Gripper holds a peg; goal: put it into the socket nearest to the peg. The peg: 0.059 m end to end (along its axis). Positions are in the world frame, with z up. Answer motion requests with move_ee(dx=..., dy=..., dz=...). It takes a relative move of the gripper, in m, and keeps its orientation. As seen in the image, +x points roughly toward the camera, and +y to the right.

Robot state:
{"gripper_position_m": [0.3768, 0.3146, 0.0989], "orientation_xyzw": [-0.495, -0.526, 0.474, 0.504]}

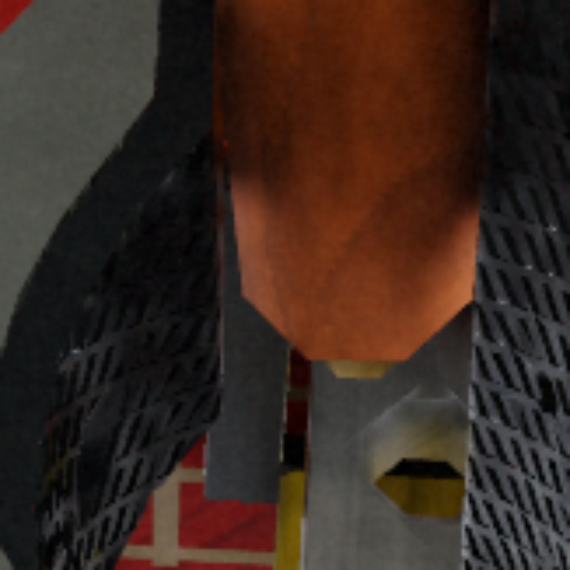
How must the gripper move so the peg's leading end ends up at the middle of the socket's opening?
move_ee(dx=0.0017, dy=0.0052, dz=-0.0090)
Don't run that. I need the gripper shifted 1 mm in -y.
move_ee(dx=0.0000, dy=-0.0010, dz=0.0000)
